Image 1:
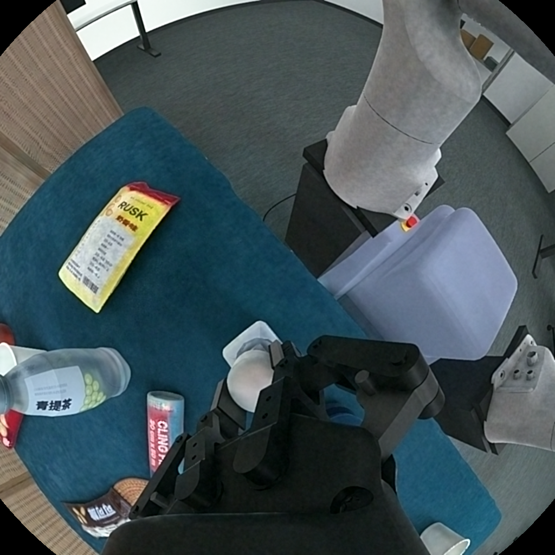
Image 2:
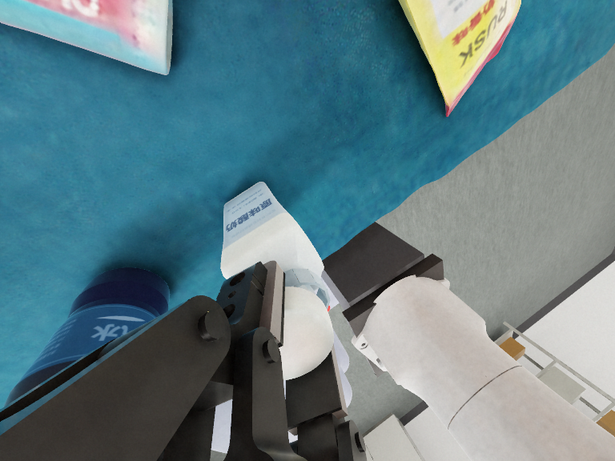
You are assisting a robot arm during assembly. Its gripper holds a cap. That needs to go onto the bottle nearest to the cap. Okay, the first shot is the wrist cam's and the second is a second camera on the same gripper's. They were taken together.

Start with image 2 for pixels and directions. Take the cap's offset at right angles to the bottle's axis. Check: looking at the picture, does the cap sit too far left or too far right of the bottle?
Too far left
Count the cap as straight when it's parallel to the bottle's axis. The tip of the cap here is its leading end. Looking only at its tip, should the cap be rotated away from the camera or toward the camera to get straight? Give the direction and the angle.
Toward the camera, 9°
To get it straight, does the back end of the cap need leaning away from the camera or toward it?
Away from the camera
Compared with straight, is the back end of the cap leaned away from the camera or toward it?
Toward the camera
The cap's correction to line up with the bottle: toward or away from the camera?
Away
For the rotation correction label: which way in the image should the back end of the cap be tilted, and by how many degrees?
Right, 7°
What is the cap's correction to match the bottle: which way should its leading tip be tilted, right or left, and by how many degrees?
Left, 7 degrees
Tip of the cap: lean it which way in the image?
Left
